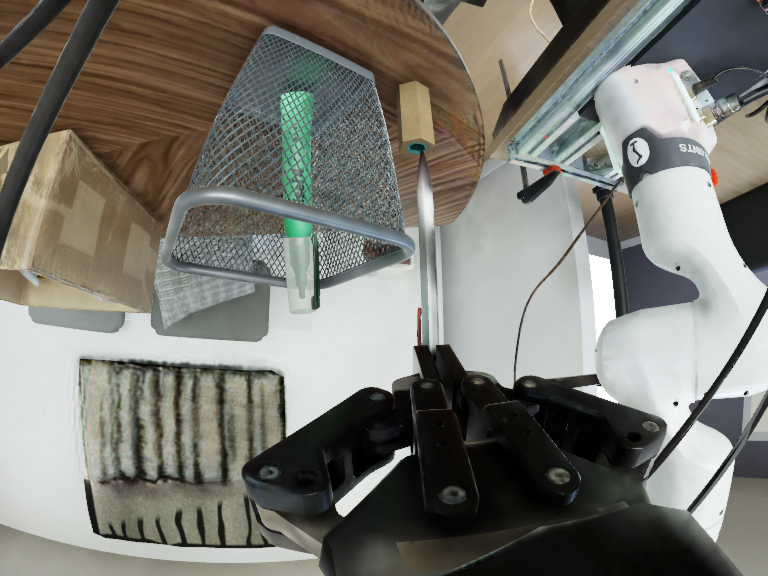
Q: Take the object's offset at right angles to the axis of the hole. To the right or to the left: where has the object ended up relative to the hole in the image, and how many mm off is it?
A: To the right, 3 mm
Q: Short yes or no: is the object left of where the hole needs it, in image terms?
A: No
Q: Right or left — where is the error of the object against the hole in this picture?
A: Right
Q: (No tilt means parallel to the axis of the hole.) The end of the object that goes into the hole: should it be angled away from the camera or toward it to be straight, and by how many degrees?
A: Away from the camera, 5°
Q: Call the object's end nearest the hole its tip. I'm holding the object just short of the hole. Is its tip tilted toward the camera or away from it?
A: Toward the camera.
